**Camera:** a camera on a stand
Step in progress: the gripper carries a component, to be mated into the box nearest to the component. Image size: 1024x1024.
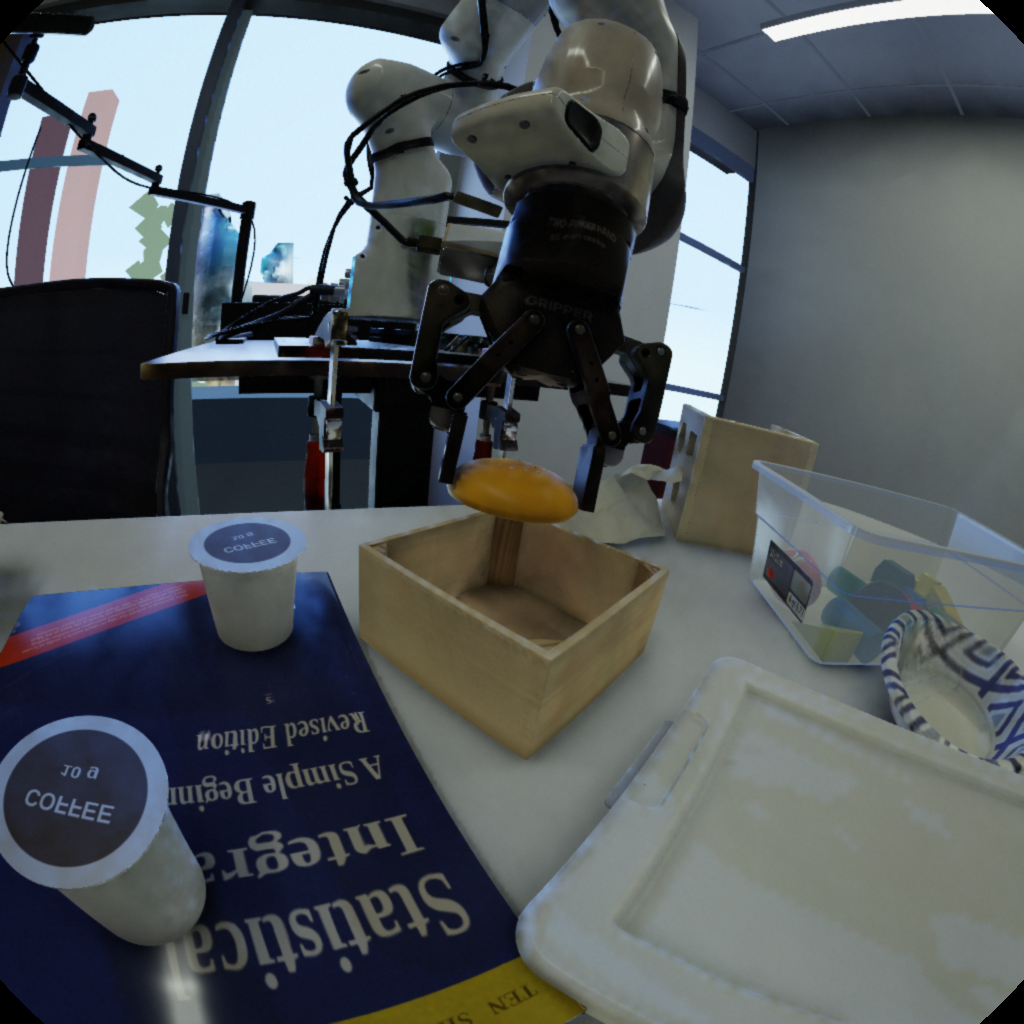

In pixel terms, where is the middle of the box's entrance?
(523, 559)
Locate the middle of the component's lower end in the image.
(511, 501)
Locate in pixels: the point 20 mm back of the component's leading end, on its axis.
(518, 467)
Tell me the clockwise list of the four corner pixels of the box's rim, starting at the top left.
(368, 546), (507, 507), (661, 568), (550, 653)
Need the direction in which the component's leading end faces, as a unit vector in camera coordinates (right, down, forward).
[-0.20, 0.94, 0.28]
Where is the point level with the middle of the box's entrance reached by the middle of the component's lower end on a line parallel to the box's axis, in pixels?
(504, 551)
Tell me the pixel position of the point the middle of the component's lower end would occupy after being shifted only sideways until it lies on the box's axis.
(531, 508)
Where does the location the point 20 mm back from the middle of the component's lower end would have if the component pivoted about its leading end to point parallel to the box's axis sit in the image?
(516, 467)
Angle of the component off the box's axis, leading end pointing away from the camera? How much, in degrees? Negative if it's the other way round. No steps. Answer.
-3
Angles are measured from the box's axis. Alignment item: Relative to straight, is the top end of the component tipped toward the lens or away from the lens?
The top end is tipped 3° away from the lens.
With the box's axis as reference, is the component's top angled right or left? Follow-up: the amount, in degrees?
right, 4°
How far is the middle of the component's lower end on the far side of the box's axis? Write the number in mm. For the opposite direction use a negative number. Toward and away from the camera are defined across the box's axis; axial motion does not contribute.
7.0
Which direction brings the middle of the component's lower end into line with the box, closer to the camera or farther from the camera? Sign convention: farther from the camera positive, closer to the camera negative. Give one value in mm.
-7.0
